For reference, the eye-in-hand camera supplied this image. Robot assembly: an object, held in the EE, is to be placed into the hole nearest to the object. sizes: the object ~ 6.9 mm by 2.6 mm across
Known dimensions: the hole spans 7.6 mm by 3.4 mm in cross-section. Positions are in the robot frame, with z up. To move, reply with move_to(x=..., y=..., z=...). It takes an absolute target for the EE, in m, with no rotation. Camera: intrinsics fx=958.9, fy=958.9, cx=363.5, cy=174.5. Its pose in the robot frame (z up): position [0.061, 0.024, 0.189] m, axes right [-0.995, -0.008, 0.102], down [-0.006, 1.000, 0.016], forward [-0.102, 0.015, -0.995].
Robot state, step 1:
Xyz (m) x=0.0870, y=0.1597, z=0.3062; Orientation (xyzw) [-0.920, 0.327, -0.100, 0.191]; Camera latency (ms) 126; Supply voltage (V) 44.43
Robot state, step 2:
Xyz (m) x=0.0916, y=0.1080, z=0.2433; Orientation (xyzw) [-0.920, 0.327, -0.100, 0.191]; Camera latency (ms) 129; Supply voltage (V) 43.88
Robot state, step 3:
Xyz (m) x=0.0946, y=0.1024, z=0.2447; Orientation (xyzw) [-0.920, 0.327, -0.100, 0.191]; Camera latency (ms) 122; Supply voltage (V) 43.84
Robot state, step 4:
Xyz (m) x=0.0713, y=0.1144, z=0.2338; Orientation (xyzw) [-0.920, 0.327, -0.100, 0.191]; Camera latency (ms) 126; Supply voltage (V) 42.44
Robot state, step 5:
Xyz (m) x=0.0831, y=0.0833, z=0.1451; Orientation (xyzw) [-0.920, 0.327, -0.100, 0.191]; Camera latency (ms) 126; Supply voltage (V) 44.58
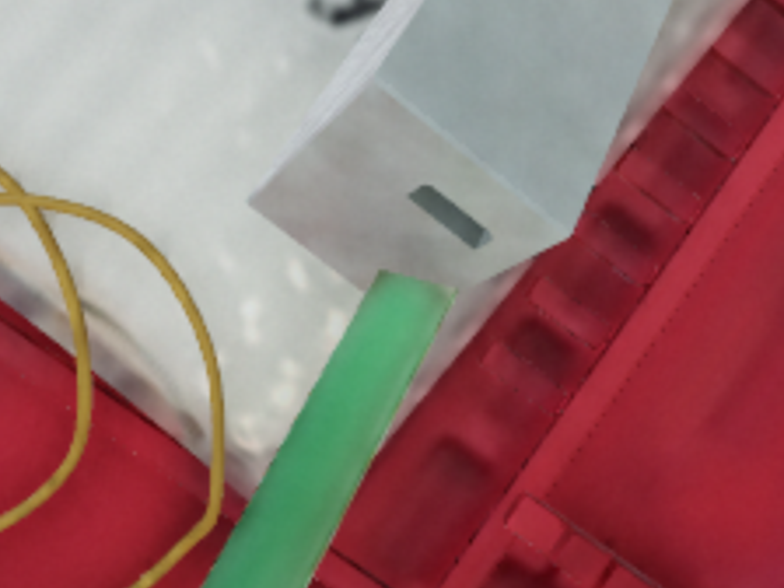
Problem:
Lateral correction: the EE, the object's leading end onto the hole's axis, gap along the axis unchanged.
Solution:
move_to(x=0.0829, y=0.0798, z=0.1499)

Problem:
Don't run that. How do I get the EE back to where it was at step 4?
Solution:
move_to(x=0.0713, y=0.1144, z=0.2338)

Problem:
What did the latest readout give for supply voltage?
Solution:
44.58 V
